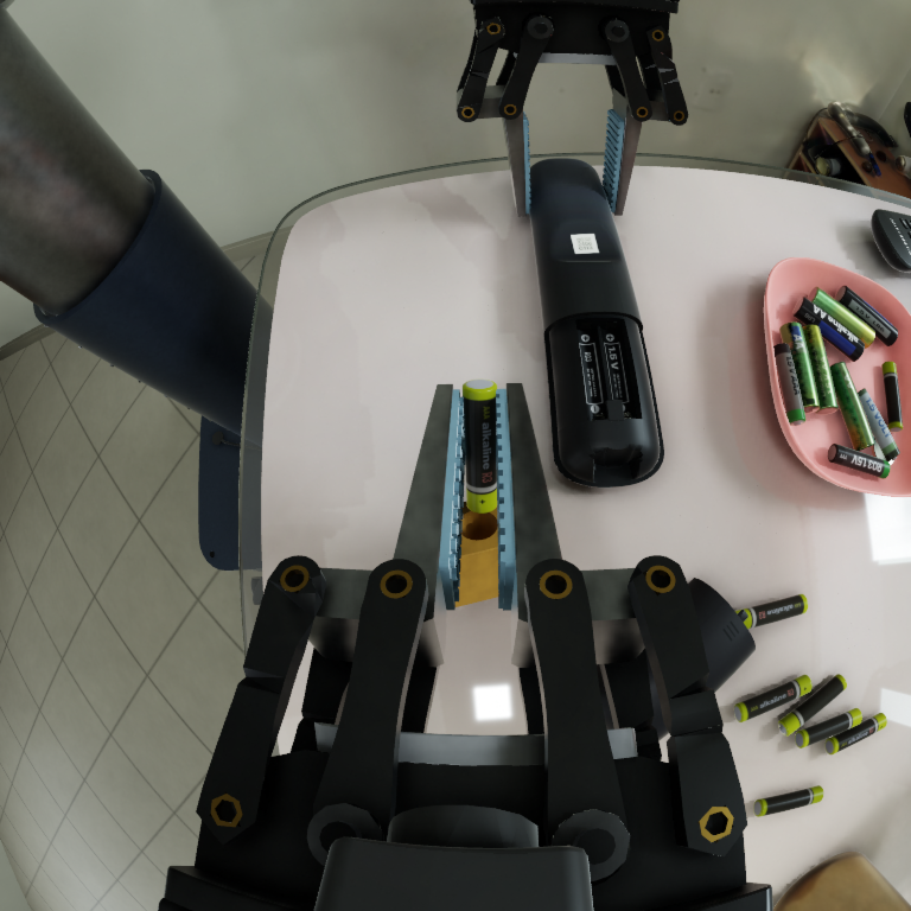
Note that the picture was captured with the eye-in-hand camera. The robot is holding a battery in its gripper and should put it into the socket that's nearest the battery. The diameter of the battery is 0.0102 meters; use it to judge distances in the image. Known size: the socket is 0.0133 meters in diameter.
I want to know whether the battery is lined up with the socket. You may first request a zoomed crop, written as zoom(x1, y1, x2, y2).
zoom(400, 430, 590, 620)
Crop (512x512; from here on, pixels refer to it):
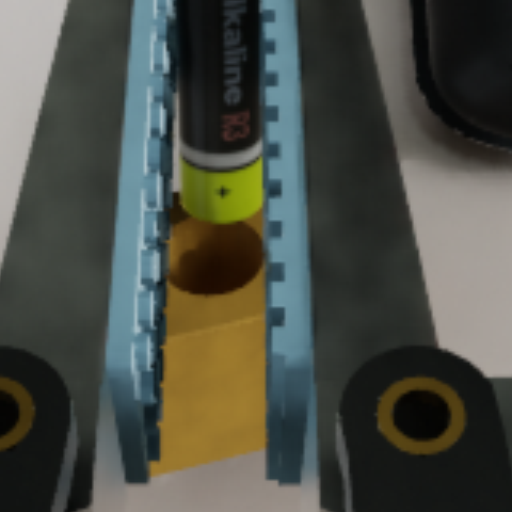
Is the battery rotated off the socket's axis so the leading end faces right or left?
Left
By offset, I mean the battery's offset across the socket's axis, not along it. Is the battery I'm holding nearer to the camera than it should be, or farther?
It's farther than it should be.
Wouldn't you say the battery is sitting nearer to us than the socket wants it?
No
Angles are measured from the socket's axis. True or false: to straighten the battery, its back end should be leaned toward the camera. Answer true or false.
true
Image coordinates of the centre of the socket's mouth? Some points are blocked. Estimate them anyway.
(210, 253)
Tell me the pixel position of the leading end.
(222, 208)
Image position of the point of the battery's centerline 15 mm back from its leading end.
(220, 106)
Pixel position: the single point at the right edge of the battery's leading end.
(262, 207)
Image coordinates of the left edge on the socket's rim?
(156, 257)
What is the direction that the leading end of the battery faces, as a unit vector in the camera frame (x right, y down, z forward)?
[0.04, 0.87, 0.49]
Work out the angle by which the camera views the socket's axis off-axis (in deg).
41
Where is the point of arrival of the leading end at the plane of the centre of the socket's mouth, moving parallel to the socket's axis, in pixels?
(222, 214)
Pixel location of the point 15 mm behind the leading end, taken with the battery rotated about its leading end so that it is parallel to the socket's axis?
(216, 120)
